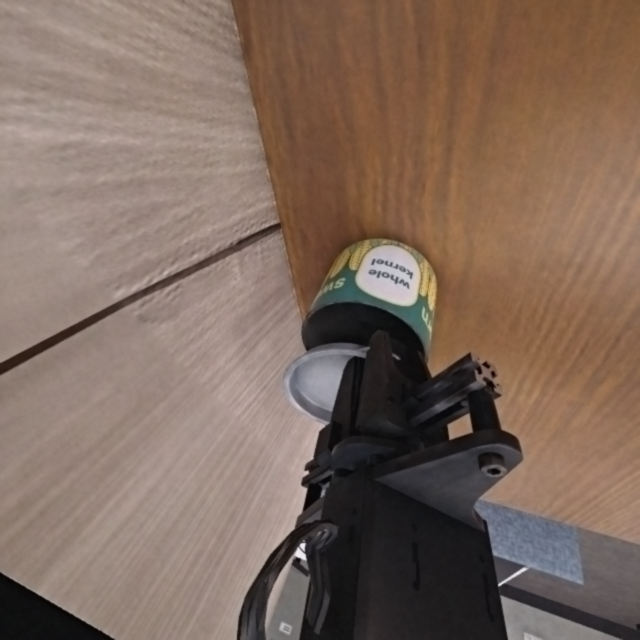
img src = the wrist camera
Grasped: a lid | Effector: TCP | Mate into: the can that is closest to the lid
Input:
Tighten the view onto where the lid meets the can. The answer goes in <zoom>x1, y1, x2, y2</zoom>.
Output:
<zoom>240, 200, 480, 440</zoom>
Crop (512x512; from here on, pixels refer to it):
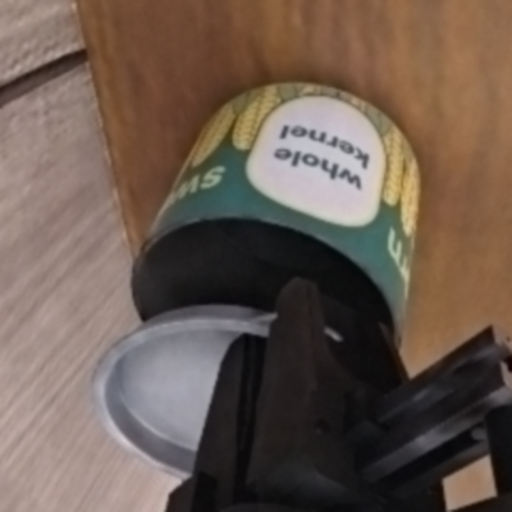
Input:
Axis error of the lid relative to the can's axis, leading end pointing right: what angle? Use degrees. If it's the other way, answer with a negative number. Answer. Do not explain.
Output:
-9
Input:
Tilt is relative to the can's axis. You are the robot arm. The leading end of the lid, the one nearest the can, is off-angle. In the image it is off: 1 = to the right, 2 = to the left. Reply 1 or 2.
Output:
2
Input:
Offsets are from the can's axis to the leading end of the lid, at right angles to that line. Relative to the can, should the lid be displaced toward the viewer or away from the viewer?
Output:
Toward the viewer
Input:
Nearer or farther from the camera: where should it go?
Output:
nearer
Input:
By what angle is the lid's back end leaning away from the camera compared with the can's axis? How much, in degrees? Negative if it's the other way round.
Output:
-5
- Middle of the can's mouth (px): [258, 318]
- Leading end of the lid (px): [230, 387]
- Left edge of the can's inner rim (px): [136, 278]
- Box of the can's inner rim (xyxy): [137, 217, 395, 397]
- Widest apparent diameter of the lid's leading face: 241 px
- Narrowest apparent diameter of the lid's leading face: 149 px
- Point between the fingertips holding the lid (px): [302, 333]
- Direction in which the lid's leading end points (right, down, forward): [0.16, -0.66, 0.74]
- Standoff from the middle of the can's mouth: 9.1 mm
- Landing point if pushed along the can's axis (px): [239, 359]
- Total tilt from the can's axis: 10 degrees
